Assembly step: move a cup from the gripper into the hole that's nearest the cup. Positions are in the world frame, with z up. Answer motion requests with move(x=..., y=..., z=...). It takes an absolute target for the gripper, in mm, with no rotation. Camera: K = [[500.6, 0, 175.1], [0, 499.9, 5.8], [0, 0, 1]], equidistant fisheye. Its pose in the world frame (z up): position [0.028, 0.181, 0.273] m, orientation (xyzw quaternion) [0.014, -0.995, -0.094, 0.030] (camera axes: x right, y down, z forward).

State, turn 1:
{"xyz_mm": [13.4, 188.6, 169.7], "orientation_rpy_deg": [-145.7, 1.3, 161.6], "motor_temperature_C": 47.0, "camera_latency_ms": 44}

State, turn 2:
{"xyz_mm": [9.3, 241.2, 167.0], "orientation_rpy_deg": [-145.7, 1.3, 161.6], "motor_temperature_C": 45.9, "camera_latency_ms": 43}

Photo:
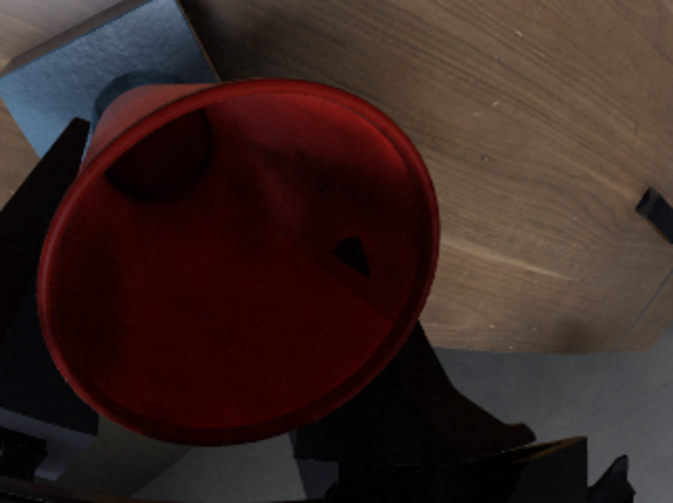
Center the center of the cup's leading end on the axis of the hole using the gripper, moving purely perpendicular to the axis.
move(x=11.9, y=248.9, z=167.0)

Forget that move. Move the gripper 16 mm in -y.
move(x=9.3, y=225.2, z=167.0)
